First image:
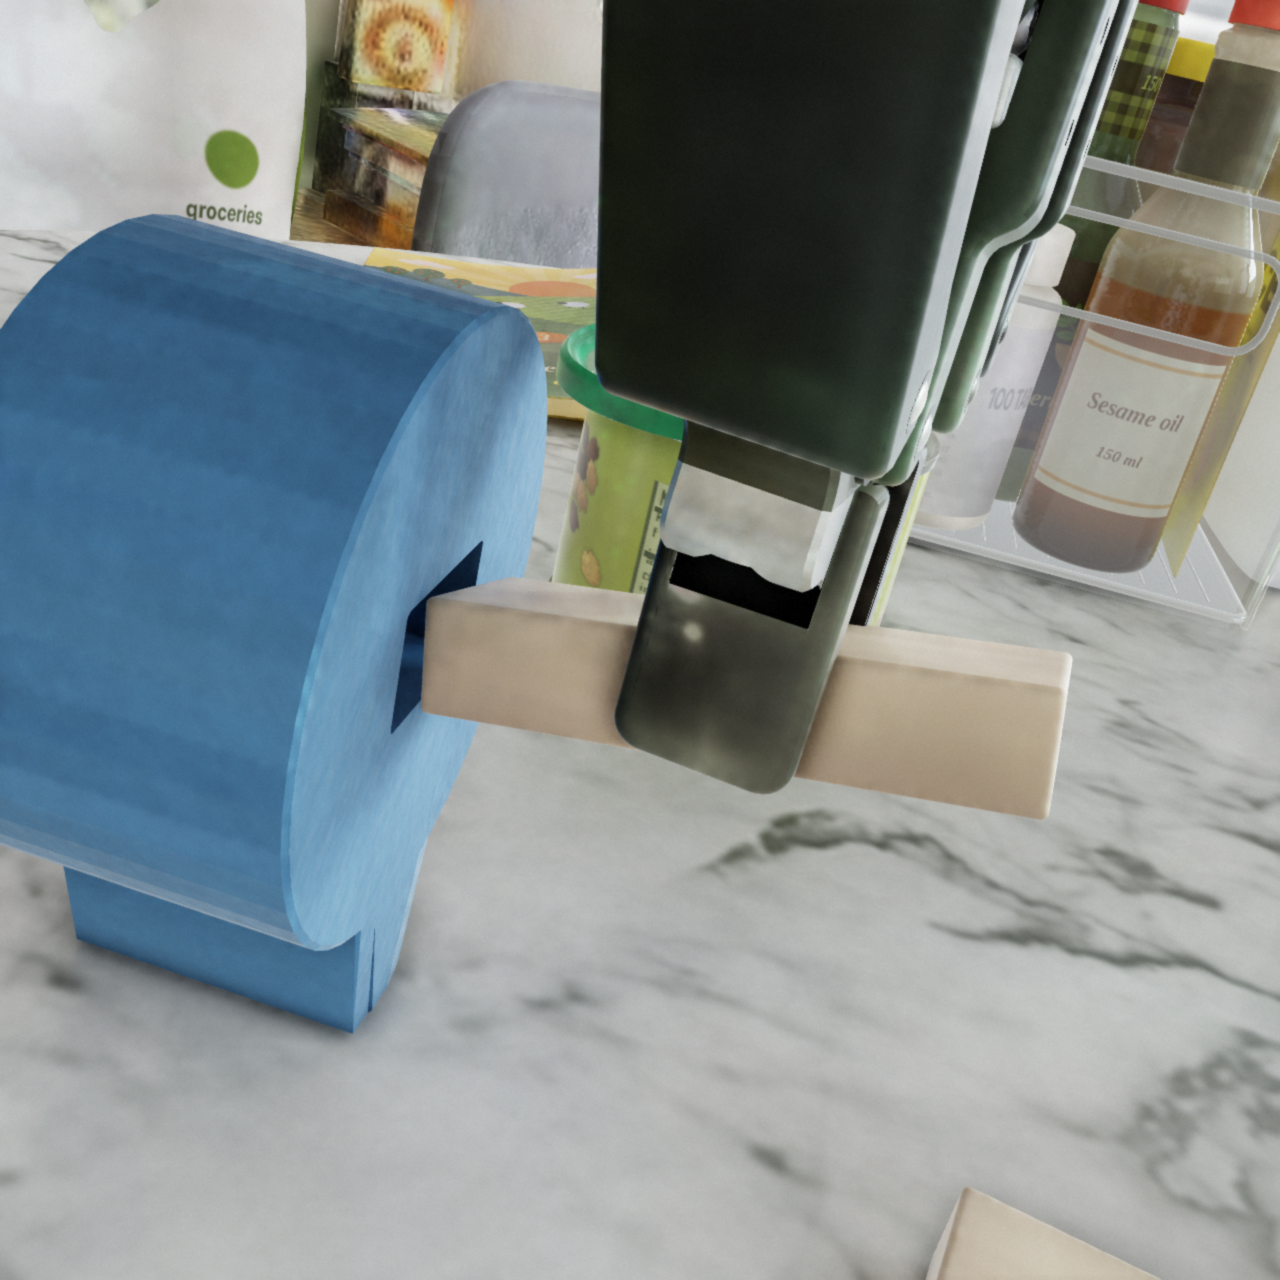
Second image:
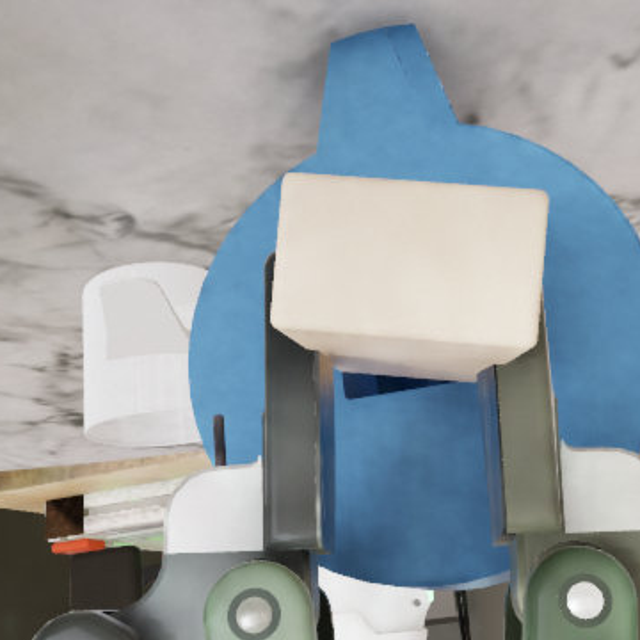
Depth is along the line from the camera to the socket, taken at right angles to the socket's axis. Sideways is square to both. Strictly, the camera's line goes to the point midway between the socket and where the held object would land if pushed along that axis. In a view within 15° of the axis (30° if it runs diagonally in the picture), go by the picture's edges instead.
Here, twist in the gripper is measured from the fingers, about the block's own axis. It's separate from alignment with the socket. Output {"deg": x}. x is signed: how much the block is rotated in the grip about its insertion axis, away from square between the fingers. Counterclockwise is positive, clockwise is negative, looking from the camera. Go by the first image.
{"deg": -7}
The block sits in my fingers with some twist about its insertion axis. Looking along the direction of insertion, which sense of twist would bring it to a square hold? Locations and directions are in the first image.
Counterclockwise
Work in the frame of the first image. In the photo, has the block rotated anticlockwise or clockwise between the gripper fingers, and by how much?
It has rotated 7° clockwise between the fingers.
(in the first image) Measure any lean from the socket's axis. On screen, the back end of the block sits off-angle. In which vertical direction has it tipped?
Up
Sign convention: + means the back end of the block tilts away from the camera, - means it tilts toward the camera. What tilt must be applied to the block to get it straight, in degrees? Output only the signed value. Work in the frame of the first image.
+12
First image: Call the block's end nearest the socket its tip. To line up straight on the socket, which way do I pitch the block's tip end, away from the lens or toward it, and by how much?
Toward the lens, 12°
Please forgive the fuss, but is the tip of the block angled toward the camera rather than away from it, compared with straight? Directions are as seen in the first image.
No
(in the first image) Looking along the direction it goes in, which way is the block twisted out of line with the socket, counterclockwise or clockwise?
It's twisted 13° clockwise out of line.
